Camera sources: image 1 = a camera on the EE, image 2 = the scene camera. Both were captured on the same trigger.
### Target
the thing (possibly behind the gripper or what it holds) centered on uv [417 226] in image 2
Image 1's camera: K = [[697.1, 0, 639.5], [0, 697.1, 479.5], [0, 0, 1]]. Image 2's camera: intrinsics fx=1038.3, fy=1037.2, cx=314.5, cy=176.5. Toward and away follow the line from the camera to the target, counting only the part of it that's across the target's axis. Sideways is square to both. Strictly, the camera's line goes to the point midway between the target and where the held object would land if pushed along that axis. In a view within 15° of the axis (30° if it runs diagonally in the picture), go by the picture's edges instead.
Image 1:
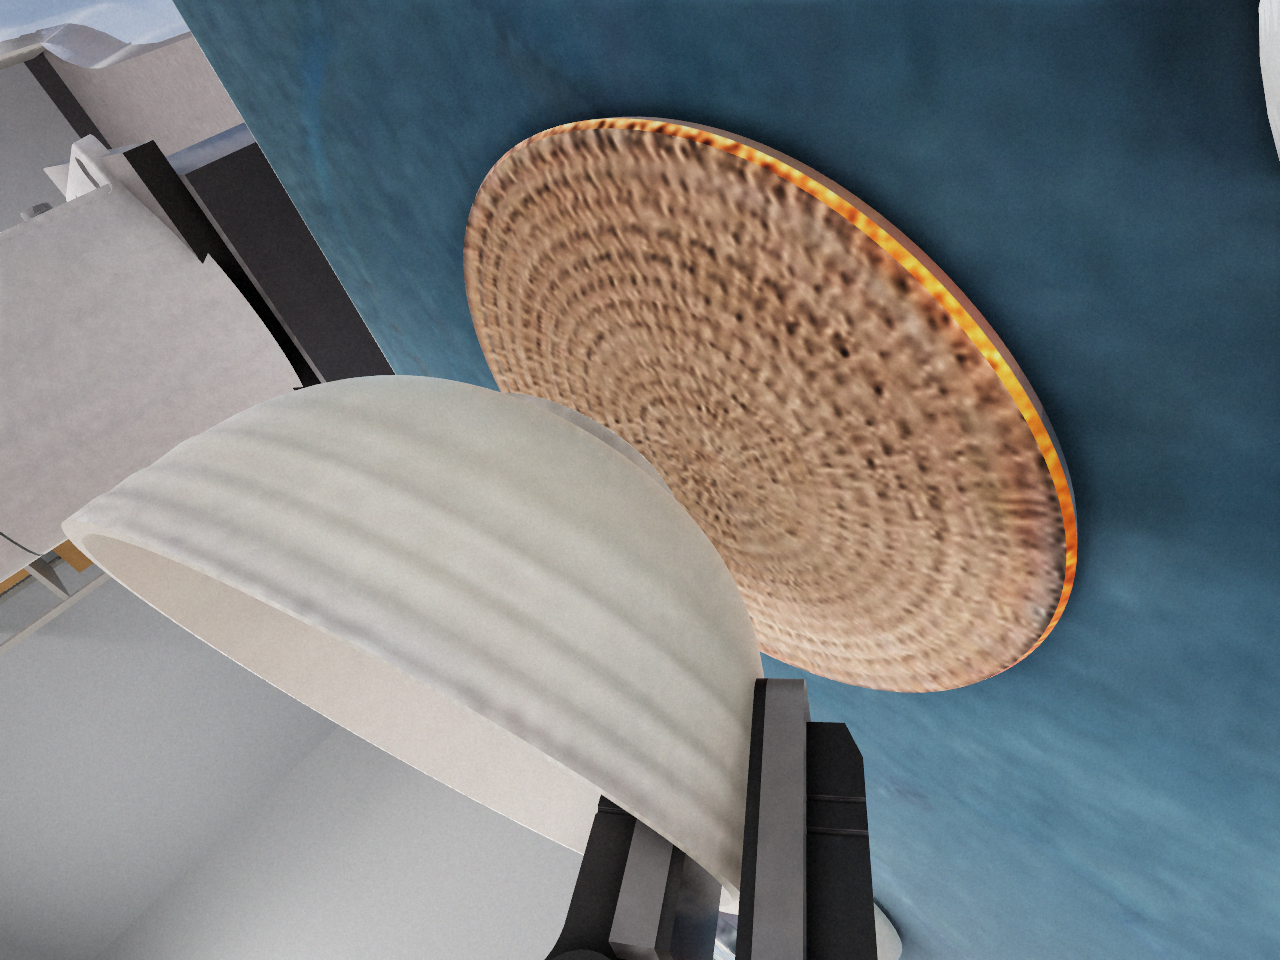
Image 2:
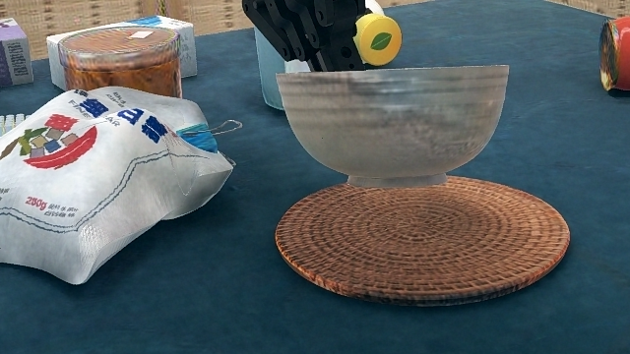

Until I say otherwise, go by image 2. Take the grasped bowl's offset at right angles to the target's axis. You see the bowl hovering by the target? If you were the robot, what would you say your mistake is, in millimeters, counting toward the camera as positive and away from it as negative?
+14 mm

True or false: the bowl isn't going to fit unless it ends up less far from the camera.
False

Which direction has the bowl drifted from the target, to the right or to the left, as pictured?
It has drifted to the left.

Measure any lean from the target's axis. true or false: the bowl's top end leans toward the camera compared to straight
false

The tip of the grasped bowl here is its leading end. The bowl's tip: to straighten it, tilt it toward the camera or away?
Away, by 15°.
